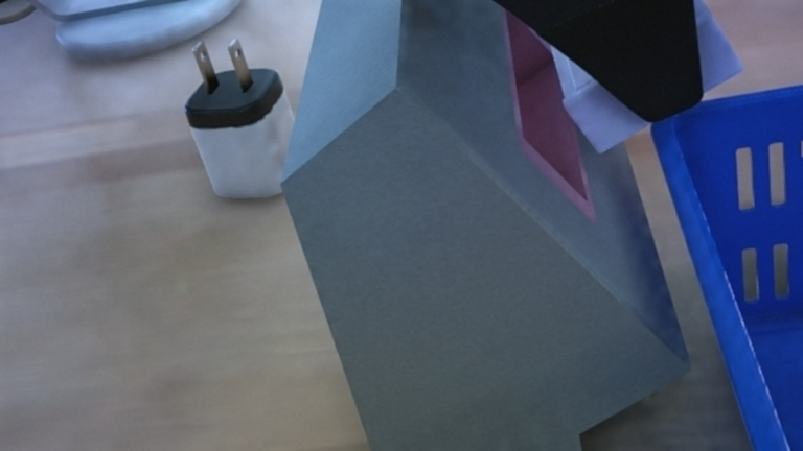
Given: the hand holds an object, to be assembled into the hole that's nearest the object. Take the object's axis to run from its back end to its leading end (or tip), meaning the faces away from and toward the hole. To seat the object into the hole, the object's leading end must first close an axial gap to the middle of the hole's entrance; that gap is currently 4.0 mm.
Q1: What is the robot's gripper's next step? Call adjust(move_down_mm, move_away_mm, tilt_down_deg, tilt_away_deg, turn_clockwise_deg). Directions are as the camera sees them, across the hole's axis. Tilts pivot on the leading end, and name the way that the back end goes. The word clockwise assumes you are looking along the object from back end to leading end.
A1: adjust(1.9, -14.6, -6, -4, 2)

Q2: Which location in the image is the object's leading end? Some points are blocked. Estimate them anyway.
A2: [562, 65]

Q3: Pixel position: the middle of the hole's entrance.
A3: [541, 92]

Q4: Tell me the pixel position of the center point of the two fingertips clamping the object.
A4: [636, 41]

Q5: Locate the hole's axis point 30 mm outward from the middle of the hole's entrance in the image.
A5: [656, 4]

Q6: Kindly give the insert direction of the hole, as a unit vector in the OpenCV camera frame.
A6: [-0.73, 0.54, 0.42]

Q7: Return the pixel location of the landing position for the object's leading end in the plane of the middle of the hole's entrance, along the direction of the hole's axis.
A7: [548, 76]
